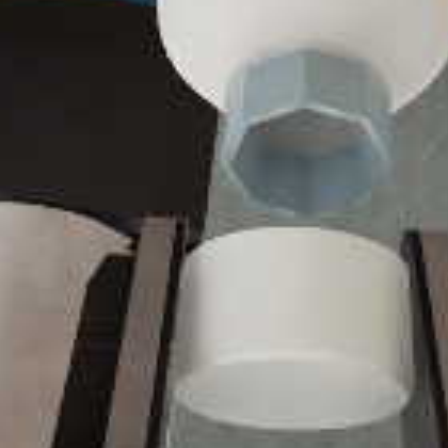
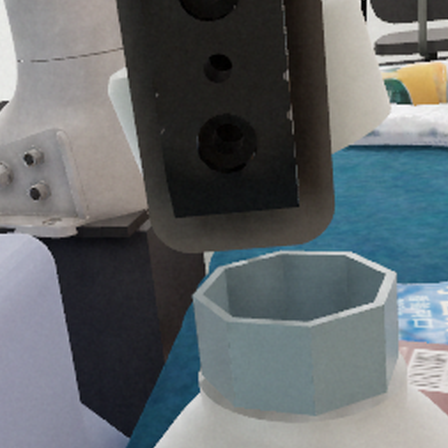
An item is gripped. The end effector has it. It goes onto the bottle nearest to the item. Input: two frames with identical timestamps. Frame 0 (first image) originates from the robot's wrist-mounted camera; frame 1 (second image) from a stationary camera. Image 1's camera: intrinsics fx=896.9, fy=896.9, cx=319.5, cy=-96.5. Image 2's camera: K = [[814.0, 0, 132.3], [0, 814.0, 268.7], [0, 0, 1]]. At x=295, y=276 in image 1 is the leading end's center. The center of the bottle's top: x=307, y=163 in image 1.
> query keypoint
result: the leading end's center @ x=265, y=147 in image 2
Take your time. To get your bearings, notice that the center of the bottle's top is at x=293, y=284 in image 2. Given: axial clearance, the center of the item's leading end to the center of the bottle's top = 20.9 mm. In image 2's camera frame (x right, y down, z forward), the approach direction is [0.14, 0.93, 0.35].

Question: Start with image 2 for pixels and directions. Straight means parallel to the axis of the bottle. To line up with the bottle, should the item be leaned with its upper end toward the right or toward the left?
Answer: Its upper end should be leaned toward the right.
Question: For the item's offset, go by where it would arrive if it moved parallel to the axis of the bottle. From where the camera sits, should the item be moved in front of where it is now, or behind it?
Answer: in front
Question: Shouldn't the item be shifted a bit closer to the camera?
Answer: Yes
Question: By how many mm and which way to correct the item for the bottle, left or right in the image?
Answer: 2.5 mm right
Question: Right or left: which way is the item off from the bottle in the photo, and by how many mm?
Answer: Left, 2.5 mm
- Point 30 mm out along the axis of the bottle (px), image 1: x=305, y=320
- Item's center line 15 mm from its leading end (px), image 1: x=292, y=379
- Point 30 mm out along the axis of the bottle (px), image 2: x=278, y=84
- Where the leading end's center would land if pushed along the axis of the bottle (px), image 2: x=276, y=281
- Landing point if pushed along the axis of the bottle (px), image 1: x=297, y=173
